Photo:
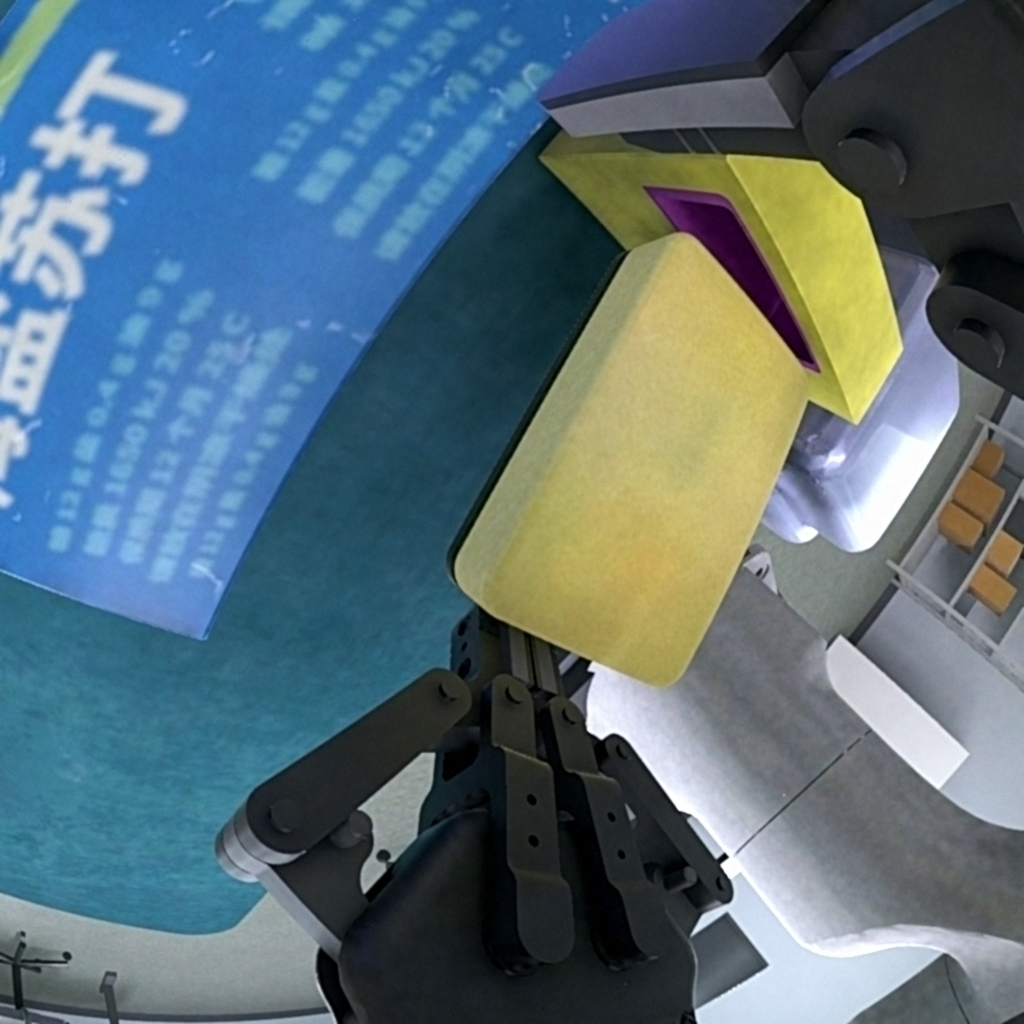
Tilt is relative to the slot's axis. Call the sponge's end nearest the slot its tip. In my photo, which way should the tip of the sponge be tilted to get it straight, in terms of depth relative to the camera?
Toward the camera

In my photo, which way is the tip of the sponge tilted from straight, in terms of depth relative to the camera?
Away from the camera

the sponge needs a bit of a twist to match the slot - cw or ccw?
cw

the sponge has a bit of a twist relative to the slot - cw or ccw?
ccw

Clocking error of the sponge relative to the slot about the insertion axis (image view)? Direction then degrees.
CCW 15 deg

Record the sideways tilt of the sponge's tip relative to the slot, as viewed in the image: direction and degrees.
Left, 9°

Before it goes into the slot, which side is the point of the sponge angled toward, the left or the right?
It's angled toward the left.

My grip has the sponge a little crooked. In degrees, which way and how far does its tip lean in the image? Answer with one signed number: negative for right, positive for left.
9°
